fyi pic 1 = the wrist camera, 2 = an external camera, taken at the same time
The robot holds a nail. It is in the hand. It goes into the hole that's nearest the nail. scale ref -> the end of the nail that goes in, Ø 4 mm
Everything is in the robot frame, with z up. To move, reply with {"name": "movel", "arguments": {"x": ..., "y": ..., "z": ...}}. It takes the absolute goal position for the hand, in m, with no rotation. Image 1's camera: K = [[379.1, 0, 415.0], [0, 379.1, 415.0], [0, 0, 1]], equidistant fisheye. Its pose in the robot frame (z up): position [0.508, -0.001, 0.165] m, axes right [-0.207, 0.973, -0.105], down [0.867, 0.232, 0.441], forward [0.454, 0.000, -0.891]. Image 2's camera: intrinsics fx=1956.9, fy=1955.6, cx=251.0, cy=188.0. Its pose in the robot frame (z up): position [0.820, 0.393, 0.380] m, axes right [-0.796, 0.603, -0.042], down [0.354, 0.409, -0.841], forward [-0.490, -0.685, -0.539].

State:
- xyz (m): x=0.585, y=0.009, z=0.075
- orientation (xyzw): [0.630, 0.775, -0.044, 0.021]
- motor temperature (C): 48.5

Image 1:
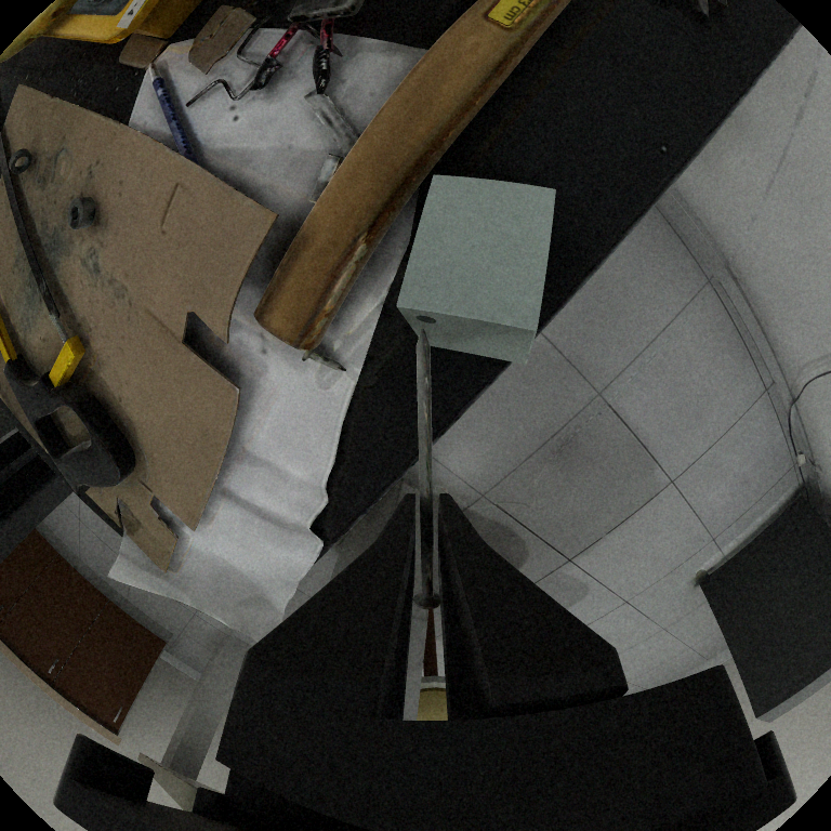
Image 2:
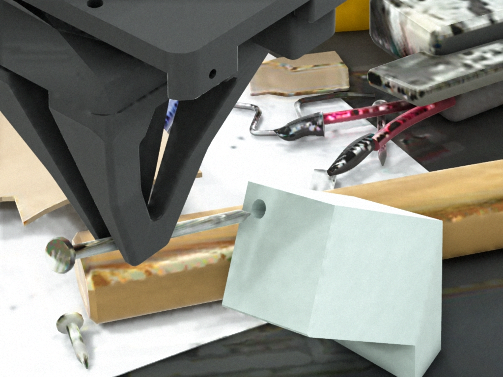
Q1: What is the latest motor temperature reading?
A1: 48.5 C
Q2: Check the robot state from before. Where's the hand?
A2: x=0.585, y=0.009, z=0.075
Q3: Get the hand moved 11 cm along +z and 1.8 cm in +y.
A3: {"name": "movel", "arguments": {"x": 0.585, "y": 0.027, "z": 0.185}}
